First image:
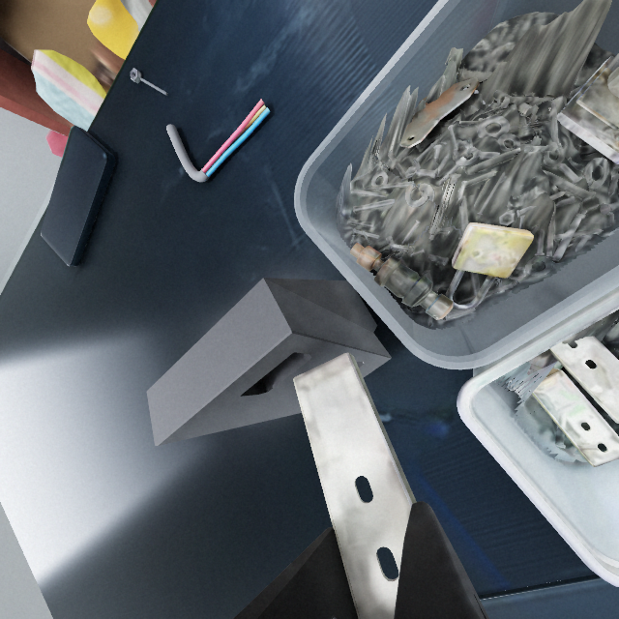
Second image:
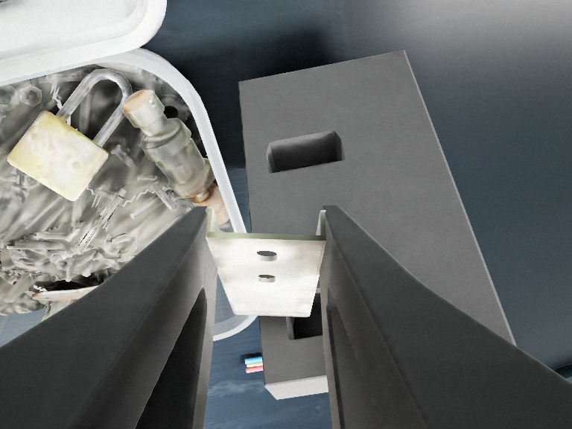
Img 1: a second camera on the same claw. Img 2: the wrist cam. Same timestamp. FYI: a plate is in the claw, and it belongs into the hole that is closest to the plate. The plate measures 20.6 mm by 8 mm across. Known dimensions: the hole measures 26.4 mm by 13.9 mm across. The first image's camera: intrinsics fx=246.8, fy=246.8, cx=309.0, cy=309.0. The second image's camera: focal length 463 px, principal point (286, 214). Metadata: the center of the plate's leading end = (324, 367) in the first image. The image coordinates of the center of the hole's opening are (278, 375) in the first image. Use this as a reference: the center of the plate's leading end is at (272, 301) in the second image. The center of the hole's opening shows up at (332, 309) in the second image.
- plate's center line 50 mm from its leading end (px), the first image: (396, 575)
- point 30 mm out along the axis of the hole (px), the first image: (318, 464)
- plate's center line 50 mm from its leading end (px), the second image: (267, 229)
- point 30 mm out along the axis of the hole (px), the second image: (324, 264)
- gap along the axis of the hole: 6.8 mm
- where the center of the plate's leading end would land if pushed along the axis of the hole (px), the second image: (276, 310)
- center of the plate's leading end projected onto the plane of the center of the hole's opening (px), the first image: (314, 350)
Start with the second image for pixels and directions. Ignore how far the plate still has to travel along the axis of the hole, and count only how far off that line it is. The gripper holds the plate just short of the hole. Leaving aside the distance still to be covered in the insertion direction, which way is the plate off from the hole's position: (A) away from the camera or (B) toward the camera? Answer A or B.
A
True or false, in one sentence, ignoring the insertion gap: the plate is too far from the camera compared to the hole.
True, it is too far from the camera.
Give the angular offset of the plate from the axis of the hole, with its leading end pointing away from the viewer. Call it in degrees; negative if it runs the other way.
7.9
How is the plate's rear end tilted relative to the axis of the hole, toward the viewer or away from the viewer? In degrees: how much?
toward, 7.9°
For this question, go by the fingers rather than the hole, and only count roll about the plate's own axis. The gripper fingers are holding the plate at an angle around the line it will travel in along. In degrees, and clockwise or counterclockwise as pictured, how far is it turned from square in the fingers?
2.7 degrees, clockwise
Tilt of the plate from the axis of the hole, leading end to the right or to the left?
left
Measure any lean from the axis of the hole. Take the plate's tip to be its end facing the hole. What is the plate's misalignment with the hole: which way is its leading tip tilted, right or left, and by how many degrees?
Left, 6.6 degrees
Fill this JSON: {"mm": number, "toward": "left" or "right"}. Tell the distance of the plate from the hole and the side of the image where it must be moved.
{"mm": 15.1, "toward": "right"}
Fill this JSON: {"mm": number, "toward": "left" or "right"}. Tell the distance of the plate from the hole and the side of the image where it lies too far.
{"mm": 15.1, "toward": "left"}
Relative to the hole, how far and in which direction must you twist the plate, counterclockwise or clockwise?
Twist it 8.8° counterclockwise.
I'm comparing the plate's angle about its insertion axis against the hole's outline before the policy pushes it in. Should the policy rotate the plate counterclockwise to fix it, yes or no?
Yes.
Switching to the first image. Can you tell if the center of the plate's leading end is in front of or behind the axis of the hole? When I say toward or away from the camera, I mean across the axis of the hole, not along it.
in front
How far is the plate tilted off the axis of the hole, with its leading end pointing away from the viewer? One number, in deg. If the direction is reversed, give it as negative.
2.2
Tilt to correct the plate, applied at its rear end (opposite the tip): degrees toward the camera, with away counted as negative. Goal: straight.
-2.2°
